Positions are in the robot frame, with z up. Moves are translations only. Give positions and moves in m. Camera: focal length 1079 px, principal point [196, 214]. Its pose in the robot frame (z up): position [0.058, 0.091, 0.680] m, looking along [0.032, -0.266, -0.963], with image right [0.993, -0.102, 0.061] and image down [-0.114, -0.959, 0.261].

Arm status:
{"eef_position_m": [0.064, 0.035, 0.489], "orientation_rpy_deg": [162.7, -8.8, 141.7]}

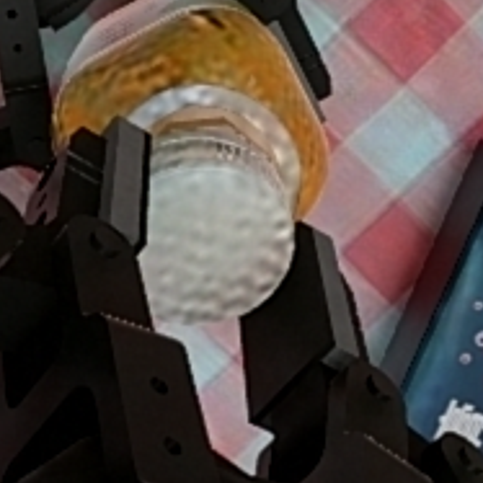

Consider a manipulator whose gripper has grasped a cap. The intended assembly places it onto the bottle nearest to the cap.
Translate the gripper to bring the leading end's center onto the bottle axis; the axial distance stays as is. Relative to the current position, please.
[0.003, 0.000, 0.000]
